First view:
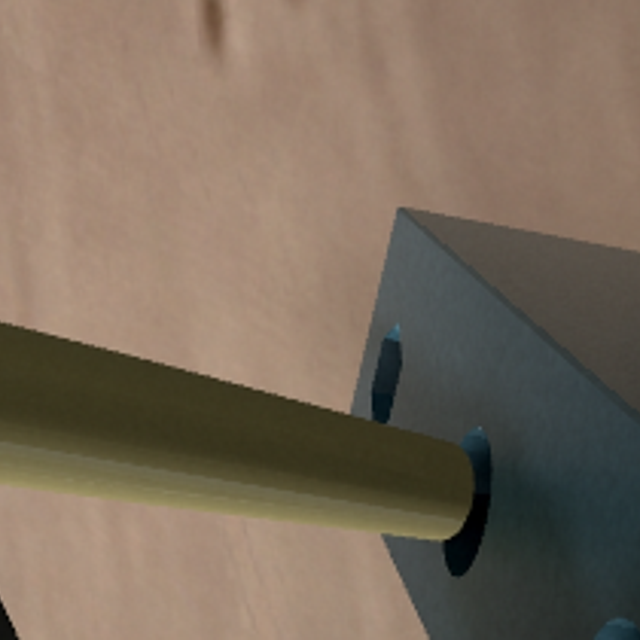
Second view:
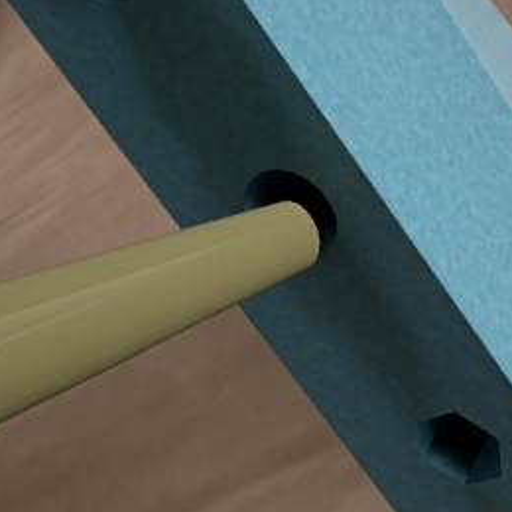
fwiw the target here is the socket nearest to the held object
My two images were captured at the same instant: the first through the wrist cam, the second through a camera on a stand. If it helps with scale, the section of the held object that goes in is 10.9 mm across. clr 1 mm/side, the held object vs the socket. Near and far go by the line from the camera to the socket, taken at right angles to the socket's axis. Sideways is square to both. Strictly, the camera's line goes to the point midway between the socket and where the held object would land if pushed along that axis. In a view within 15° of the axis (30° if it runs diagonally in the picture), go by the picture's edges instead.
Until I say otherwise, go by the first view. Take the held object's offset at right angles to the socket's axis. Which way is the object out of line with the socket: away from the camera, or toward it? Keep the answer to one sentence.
It is out of line away from the camera.

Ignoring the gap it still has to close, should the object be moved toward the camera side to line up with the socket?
Yes

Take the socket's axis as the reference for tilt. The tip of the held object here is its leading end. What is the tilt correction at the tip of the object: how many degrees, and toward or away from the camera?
19.7° toward the camera

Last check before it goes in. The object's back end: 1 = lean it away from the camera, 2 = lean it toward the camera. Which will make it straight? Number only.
1

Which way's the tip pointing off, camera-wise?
Away from the camera.
